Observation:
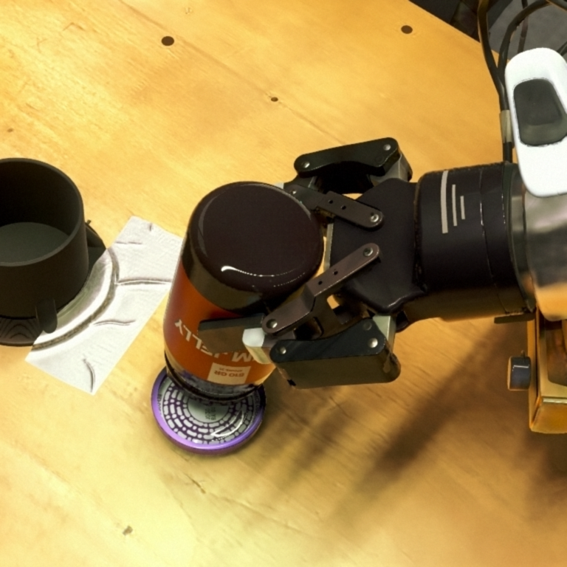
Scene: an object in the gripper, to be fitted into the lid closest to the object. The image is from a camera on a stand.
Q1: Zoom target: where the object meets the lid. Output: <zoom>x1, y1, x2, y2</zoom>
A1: <zoom>70, 220, 380, 530</zoom>
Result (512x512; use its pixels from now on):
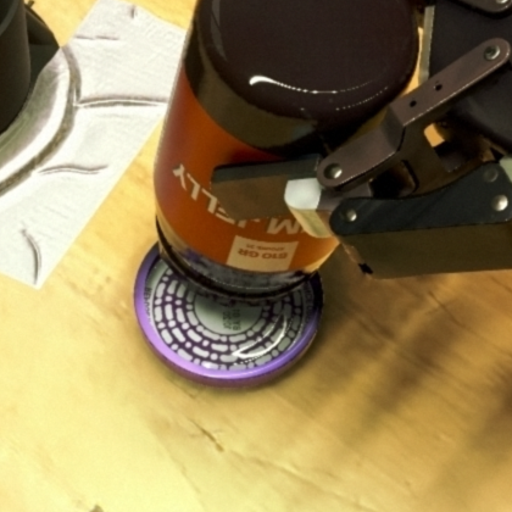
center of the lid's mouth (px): (228, 294)
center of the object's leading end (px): (238, 235)
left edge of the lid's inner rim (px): (143, 289)
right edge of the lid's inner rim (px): (314, 299)
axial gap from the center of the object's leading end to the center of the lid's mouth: 6.0 mm
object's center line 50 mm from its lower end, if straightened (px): (243, 160)
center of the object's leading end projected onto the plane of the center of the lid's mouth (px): (238, 244)

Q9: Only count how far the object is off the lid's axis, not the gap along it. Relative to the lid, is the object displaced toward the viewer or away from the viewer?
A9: Away from the viewer

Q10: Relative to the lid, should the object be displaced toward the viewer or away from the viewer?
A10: Toward the viewer

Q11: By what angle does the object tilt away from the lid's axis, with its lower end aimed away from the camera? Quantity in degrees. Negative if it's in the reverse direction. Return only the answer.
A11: -2

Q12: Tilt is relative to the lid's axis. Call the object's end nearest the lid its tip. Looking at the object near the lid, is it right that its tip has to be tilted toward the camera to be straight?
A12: No

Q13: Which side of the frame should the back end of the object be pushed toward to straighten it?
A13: Left

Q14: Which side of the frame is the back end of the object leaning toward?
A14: Right
